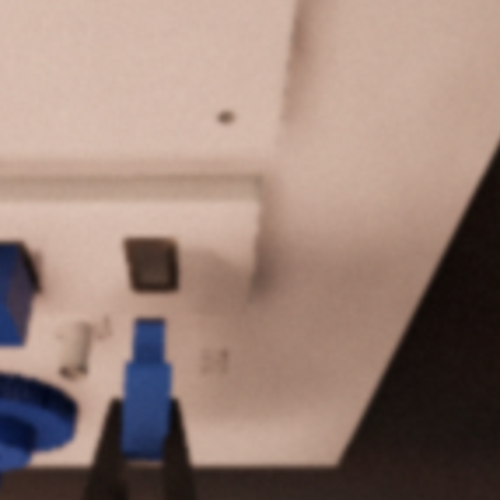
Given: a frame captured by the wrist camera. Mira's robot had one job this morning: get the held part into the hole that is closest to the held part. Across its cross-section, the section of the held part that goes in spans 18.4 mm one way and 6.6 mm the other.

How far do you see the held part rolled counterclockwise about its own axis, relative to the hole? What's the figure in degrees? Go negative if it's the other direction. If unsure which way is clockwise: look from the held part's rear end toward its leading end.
-6

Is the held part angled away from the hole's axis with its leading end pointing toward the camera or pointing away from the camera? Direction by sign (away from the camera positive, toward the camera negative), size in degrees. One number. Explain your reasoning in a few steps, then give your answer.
If it were straight, the held part would be seen about 63° from end-on
It's seen about 71° from end-on
Its rear end leans 71 - 63 = 8° away from the camera, so its leading end points toward the camera
Answer: -8

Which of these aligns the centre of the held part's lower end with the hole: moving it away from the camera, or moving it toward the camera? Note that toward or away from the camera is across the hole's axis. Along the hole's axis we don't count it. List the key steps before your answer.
Leading end at (148, 332), hole at (152, 266)
Gap along the axis ≈ 21.0 mm
Pushed straight in, it lands at (151, 253)
Its miss has a component of 13.3 px toward the camera
Scale that way ≈ 2.27 px/mm
Offset = 13.3 / 2.27 = 5.9 mm
Answer: away

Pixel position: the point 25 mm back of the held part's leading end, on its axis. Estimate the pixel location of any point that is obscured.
(144, 451)

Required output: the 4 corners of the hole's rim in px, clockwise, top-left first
(134, 244), (166, 244), (169, 287), (140, 287)

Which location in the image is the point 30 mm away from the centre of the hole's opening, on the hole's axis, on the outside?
(147, 382)

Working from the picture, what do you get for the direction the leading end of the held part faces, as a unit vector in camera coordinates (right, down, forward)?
[0.01, -0.87, 0.49]

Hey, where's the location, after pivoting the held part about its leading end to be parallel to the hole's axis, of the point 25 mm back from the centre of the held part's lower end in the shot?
(143, 446)

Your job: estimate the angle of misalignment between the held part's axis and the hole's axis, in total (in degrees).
8°
